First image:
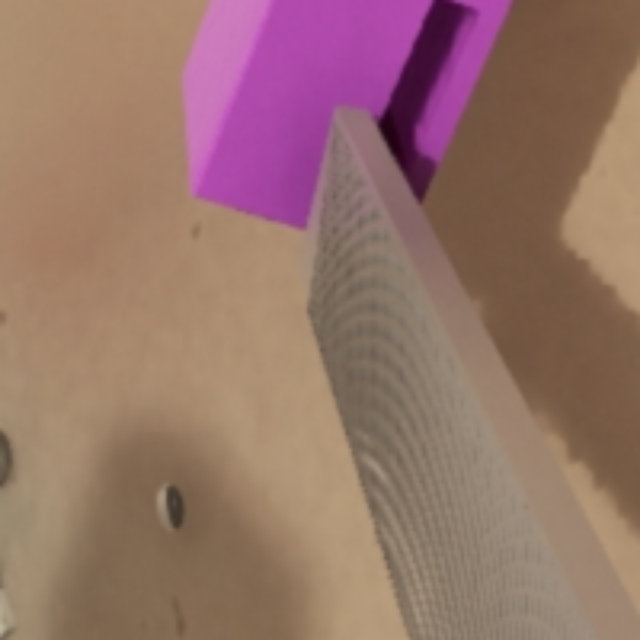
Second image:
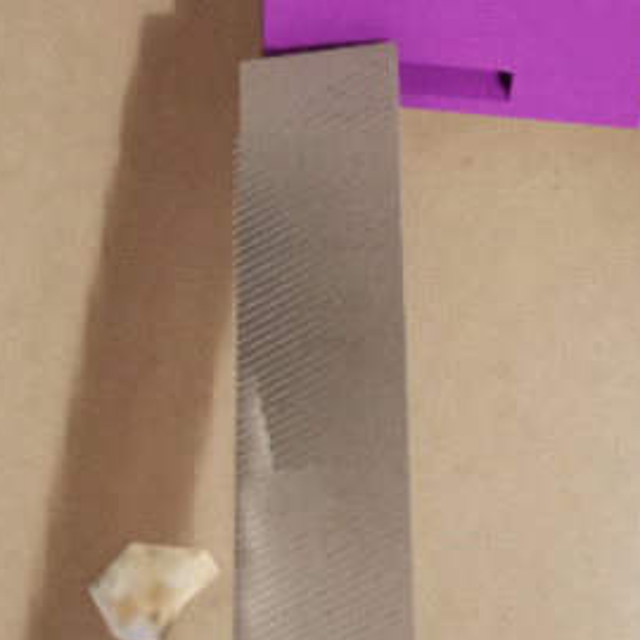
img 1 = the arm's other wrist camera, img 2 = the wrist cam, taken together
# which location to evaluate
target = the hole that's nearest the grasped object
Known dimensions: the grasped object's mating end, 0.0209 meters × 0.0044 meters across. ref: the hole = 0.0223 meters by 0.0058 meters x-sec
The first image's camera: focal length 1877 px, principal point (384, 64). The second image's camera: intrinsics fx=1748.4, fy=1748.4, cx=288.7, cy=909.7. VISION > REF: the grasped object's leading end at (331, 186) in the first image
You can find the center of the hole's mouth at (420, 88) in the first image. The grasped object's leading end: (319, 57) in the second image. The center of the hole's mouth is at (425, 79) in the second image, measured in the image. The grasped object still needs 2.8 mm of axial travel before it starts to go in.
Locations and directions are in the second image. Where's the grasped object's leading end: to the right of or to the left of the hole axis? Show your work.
Leading end at (319, 57), hole at (425, 79)
Gap along the axis ≈ 2.8 mm
Pushed straight in, it lands at (321, 38)
Its miss has a component of 107.9 px to the left
Scale that way ≈ 7.76 px/mm
Offset = 107.9 / 7.76 = 13.9 mm
Answer: left
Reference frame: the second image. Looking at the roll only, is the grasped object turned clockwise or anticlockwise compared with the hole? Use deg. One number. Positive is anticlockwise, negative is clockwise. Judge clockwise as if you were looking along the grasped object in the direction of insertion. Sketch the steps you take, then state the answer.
Across its leading end, its midline runs from (242, 63) to (397, 50)
Matched to the hole, that would run from (241, 56) to (397, 57)
So it's rolled about 7° anticlockwise
Answer: 7
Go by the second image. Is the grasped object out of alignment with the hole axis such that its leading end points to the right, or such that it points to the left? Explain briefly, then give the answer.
Leading end at (319, 57)
50 mm back along its center line: (319, 420)
If it were straight, that would be at (280, 414)
The difference has a component of 39.0 px to the right
At about 8.27 px/mm, that's 39.0 / 8.27 = 4.7 mm
Its rear end leans asin(4.7 / 50) = 5° that way, so its leading end points to the left
Answer: left
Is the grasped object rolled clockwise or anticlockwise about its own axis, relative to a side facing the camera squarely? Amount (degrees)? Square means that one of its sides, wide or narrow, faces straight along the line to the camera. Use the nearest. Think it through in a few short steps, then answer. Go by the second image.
Across its leading end, its midline runs from (242, 63) to (397, 50)
Square to the camera, that would run from (241, 57) to (397, 56)
So it's rolled about 6° anticlockwise
Answer: anticlockwise, 6°
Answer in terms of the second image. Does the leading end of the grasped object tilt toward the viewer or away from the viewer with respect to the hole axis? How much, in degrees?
toward, 1°
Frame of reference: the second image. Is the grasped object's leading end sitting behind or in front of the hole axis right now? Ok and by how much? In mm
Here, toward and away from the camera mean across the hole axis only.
in front, 5.7 mm
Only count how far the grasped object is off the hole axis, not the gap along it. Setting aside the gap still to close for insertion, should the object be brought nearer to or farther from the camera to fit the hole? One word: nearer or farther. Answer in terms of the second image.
farther
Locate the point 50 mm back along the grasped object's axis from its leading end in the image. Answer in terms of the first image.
(416, 383)
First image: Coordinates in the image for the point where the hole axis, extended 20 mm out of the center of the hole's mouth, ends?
(447, 161)
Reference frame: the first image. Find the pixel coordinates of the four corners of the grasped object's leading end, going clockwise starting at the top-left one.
(335, 104), (368, 110), (328, 267), (295, 261)
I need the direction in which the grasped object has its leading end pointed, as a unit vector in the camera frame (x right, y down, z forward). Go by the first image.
[-0.18, -0.30, 0.94]
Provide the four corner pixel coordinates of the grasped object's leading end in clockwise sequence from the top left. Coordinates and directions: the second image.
(240, 52), (396, 40), (398, 61), (244, 73)
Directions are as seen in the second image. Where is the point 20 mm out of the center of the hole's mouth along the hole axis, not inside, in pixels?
(413, 214)
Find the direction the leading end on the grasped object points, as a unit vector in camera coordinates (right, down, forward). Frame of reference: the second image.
[0.00, -0.98, 0.20]
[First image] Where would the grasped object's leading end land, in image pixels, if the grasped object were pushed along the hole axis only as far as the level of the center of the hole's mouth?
(329, 176)
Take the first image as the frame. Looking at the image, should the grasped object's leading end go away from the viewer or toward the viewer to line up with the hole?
toward
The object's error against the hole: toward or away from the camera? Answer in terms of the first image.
Away
